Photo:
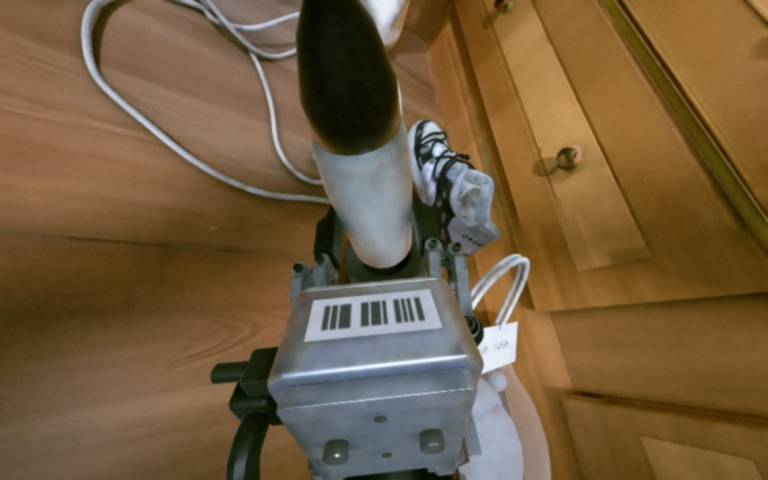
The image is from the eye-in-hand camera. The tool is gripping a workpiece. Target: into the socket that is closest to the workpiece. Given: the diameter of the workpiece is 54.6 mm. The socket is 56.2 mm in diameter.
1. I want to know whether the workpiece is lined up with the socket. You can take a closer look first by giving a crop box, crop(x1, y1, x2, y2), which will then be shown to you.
crop(150, 0, 490, 340)
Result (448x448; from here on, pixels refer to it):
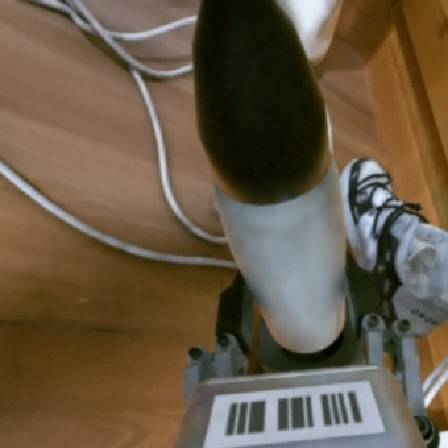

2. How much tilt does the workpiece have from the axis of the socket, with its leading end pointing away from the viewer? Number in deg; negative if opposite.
1

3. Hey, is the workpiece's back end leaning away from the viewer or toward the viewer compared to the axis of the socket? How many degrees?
Toward, 1 deg

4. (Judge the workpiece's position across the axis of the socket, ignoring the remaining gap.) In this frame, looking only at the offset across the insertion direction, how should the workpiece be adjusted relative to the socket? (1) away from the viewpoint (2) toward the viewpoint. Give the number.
1

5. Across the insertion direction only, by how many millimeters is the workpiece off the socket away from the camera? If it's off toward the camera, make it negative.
-5.7 mm

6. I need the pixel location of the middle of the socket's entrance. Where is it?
[309, 330]

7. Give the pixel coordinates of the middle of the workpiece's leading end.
[306, 319]

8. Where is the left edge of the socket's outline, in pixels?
[275, 337]

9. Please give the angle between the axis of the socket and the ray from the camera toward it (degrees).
27 deg

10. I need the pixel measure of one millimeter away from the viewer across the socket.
1.1

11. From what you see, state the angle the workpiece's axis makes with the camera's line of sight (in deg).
28 deg

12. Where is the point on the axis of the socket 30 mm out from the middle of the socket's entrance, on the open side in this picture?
[305, 312]

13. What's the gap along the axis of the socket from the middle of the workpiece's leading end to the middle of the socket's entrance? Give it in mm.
29.3 mm

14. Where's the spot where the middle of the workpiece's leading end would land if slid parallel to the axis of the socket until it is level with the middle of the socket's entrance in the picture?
[310, 336]
